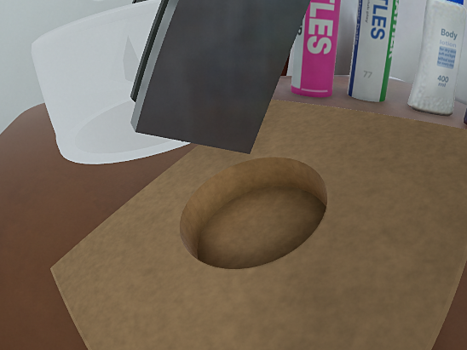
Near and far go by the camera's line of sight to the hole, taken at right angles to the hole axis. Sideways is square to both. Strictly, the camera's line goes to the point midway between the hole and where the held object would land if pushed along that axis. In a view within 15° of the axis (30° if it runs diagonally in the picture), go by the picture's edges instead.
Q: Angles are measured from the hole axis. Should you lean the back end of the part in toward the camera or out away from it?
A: toward
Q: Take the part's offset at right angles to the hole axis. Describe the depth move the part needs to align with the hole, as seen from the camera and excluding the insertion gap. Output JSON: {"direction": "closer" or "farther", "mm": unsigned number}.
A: {"direction": "farther", "mm": 2.2}
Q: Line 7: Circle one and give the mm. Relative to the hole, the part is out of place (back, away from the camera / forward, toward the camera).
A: Forward, toward the camera, 2.2 mm
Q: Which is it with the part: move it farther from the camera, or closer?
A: Move it farther from the camera, 2.2 mm.
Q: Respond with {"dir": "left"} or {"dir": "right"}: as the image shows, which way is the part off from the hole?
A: {"dir": "left"}
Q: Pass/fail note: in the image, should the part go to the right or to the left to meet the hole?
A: To the right
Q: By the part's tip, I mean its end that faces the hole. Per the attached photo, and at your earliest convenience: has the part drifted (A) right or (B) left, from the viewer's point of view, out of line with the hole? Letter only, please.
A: B
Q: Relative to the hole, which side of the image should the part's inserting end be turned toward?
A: Right
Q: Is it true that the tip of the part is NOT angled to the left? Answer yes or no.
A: no
